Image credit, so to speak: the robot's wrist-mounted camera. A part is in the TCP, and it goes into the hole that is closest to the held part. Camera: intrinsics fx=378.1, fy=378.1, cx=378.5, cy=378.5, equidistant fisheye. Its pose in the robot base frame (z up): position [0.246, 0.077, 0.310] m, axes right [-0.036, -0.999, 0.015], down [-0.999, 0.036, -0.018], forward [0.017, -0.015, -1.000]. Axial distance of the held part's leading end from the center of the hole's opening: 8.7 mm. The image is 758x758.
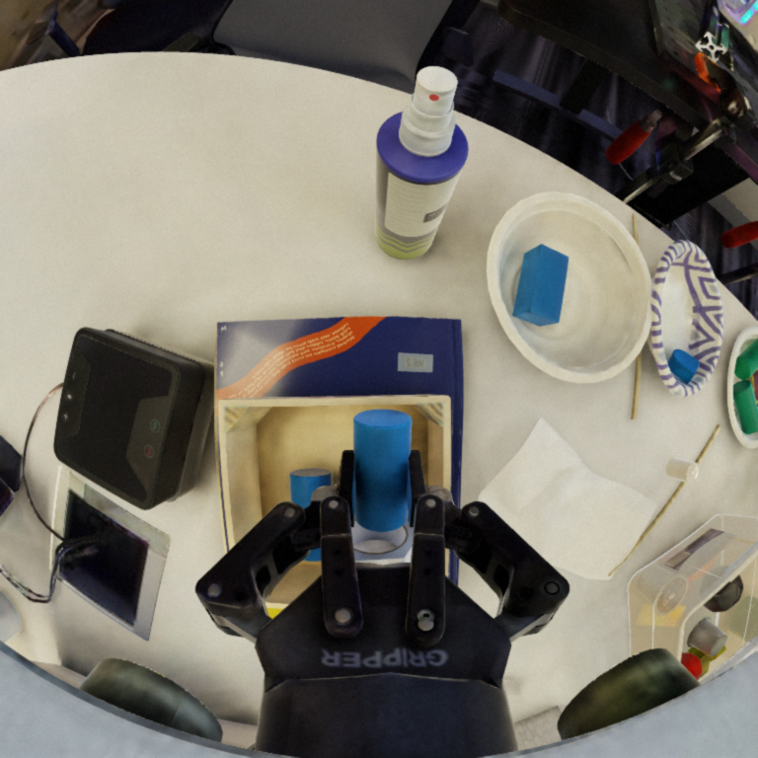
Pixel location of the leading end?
(381, 517)
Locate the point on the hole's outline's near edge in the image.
(374, 552)
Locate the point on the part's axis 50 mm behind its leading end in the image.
(382, 435)
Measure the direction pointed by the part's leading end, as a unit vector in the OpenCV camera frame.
[-0.01, 0.97, 0.22]
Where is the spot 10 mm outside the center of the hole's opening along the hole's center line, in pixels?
(375, 519)
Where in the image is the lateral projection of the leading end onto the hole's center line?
(375, 521)
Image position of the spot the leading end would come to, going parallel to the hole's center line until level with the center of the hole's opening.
(381, 529)
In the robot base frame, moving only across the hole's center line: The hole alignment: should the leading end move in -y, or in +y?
+y
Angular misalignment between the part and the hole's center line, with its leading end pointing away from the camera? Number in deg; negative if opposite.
0
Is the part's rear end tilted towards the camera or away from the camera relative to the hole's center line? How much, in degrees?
0°
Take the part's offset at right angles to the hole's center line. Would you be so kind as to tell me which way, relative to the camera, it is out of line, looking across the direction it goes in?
Away from the camera
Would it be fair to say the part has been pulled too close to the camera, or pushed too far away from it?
pushed
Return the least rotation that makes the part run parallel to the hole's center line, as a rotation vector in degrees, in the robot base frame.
[0, 0, 1]
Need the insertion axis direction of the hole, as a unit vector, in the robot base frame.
[-0.97, 0.03, -0.25]
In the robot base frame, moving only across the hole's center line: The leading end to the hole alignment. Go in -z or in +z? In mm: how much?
+z, 4 mm
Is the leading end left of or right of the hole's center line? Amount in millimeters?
right, 3 mm
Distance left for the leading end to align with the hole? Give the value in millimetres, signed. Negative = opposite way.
3
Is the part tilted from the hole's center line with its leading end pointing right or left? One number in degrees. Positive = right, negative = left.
-1
